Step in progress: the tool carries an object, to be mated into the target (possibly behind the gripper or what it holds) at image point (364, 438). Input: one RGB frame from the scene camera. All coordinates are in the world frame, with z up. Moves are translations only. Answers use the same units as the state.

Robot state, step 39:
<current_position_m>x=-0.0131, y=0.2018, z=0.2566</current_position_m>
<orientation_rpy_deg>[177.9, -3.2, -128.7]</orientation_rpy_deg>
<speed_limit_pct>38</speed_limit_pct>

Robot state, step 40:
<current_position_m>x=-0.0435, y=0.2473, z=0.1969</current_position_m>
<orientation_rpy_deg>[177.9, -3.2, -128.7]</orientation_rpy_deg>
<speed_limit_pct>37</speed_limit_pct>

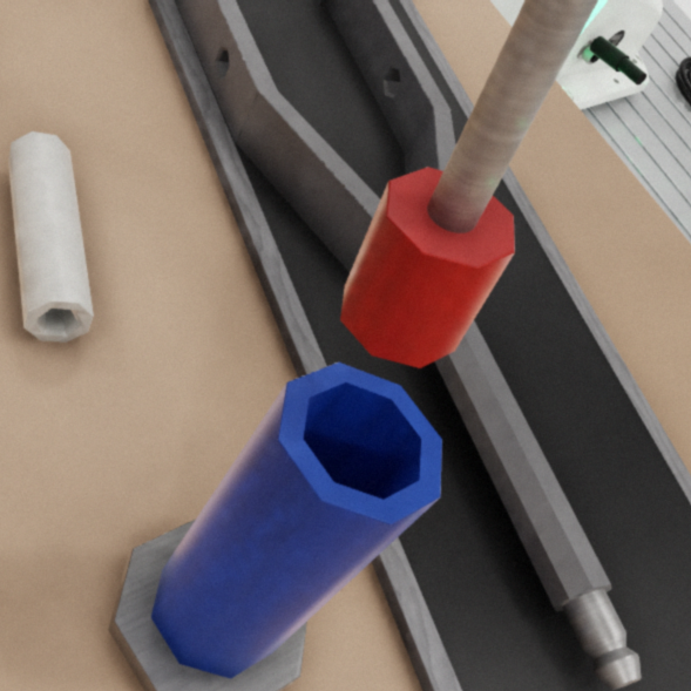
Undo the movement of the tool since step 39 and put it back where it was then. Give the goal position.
x=-0.0131, y=0.2018, z=0.2566
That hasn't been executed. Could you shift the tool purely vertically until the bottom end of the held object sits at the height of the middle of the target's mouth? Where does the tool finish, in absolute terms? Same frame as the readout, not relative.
x=-0.0435, y=0.2473, z=0.1743
